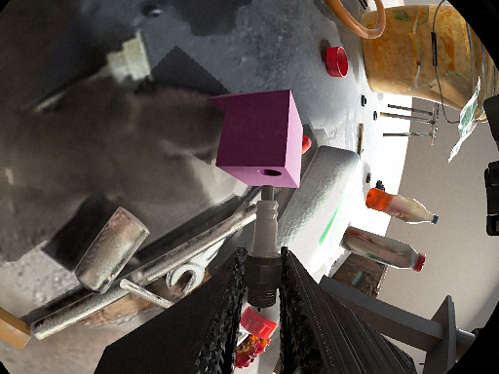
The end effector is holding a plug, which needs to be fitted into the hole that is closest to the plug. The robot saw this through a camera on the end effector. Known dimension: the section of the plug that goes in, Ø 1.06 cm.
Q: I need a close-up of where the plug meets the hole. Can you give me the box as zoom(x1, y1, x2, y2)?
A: zoom(190, 140, 340, 290)
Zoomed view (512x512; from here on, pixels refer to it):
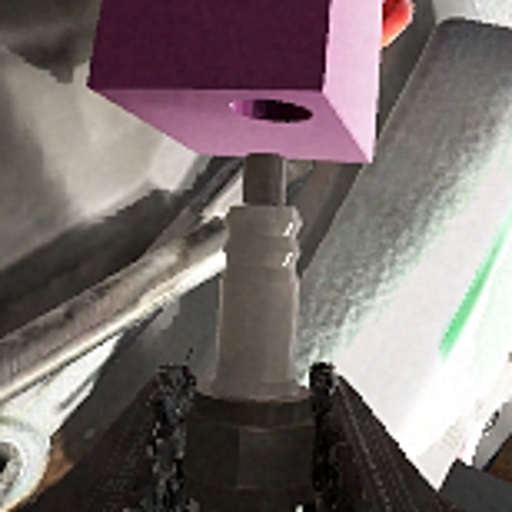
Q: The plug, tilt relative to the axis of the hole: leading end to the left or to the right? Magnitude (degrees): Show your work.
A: Leading end at (265, 154)
30 mm back along its center line: (254, 375)
If it were straight, that would be at (237, 377)
The difference has a component of 16.9 px to the right
At about 7.49 px/mm, that's 16.9 / 7.49 = 2.3 mm
Its rear end leans asin(2.3 / 30) = 4° that way, so its leading end points to the left
So: 4° left
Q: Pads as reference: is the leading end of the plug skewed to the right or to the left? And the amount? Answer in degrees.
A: 1° right
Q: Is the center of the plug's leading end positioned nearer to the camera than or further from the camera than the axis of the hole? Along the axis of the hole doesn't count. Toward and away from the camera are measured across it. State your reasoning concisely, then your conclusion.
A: Leading end at (265, 154), hole at (271, 111)
Gap along the axis ≈ 7.4 mm
Pushed straight in, it lands at (271, 102)
Its miss has a component of 8.6 px nearer to the camera
Scale that way ≈ 1.89 px/mm
Offset = 8.6 / 1.89 = 4.6 mm
So: Nearer
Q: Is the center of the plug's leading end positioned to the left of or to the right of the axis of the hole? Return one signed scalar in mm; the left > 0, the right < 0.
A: 0.2
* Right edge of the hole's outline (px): (313, 116)
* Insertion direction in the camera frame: [0.13, -0.97, 0.18]
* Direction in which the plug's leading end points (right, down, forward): [0.05, -0.99, 0.10]
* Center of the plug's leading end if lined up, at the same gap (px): (266, 161)
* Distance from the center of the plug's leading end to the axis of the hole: 4.6 mm
